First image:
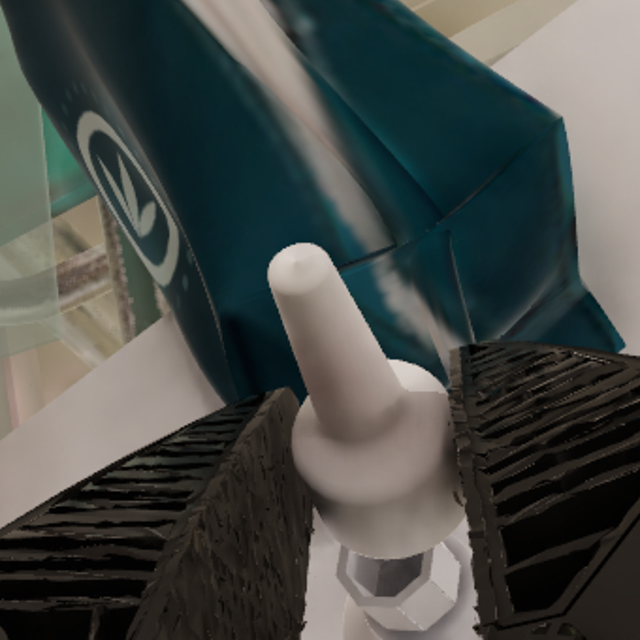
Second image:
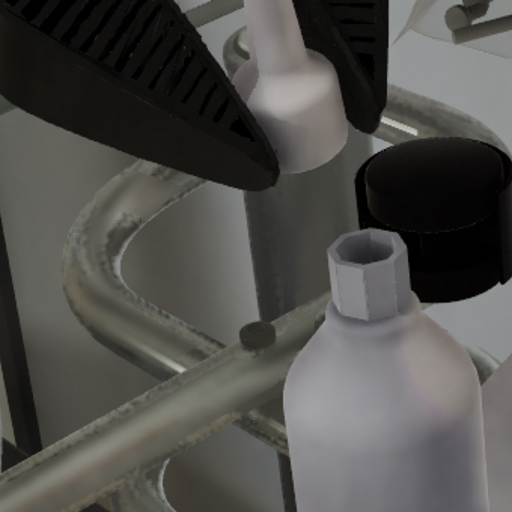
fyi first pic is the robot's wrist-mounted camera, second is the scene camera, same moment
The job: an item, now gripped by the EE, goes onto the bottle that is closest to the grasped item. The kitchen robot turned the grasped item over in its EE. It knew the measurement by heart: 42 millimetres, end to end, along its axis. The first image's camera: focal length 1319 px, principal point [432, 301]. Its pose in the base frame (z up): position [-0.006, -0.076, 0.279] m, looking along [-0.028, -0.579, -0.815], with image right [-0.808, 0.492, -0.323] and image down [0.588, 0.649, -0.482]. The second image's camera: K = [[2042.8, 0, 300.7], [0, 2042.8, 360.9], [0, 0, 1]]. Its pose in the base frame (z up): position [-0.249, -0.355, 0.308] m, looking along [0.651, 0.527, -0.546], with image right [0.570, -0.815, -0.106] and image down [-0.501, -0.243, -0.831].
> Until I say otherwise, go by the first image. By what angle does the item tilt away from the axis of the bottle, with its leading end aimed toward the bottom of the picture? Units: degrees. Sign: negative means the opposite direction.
8
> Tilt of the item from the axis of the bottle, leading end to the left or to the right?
Left
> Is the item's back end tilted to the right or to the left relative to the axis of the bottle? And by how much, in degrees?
6° right
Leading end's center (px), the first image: [399, 489]
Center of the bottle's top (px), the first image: [385, 557]
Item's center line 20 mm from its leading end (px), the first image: [356, 394]
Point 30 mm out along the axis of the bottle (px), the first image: [295, 474]
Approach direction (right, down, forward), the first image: [0.32, 0.48, 0.81]
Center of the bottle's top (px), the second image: [366, 248]
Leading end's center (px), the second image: [294, 142]
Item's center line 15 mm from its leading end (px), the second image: [281, 73]
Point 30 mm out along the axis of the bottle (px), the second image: [351, 101]
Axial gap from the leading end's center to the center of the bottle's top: 25 mm
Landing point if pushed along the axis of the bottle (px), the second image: [309, 262]
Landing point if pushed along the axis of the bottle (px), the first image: [463, 556]
